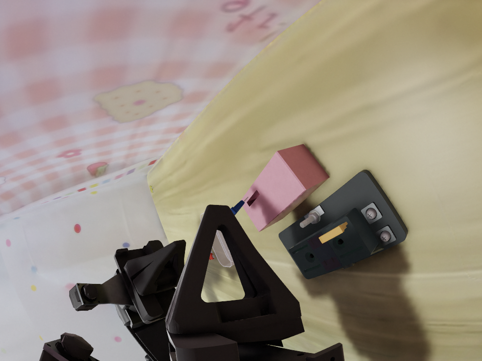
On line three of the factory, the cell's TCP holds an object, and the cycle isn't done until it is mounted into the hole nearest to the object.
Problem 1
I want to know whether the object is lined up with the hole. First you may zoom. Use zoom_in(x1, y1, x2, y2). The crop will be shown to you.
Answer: zoom_in(200, 140, 300, 240)
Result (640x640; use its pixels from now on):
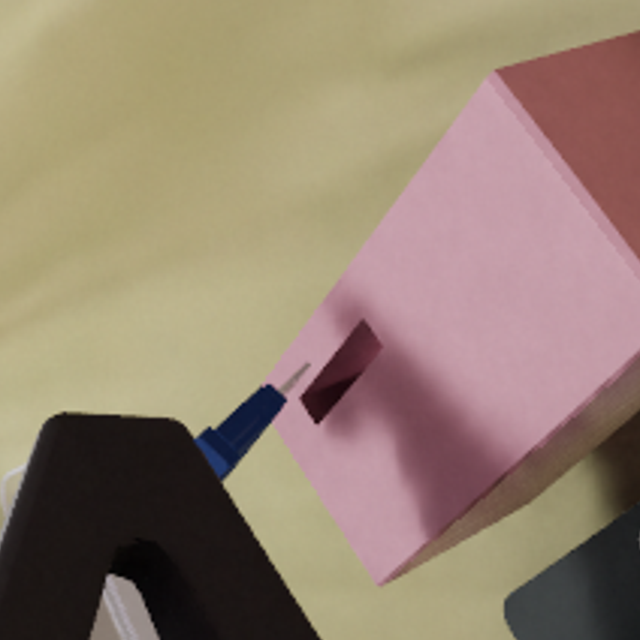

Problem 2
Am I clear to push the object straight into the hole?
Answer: No. Tilt the object's rear end 17 degrees toward the top of the picture and 5 degrees to the far side, pivoting on its leading end. Then slide it straight in.

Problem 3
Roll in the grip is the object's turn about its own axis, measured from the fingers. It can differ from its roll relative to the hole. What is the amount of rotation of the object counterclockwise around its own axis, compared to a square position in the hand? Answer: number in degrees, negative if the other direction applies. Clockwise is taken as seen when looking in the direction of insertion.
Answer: 1

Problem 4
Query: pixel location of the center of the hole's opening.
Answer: [339, 374]

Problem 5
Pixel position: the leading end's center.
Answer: [285, 393]

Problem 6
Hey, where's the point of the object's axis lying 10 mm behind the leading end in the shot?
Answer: [231, 445]

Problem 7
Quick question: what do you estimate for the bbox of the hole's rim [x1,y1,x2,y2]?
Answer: [298, 317, 383, 426]

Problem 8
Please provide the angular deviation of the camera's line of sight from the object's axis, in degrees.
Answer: 54 degrees

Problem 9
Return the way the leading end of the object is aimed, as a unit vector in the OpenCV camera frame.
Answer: [0.59, -0.50, 0.63]

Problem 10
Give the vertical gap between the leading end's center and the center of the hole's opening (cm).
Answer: 0.8 cm

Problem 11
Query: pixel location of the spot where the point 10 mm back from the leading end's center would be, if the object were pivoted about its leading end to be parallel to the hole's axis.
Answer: [214, 423]

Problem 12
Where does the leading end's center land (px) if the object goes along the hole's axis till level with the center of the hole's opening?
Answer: [340, 370]
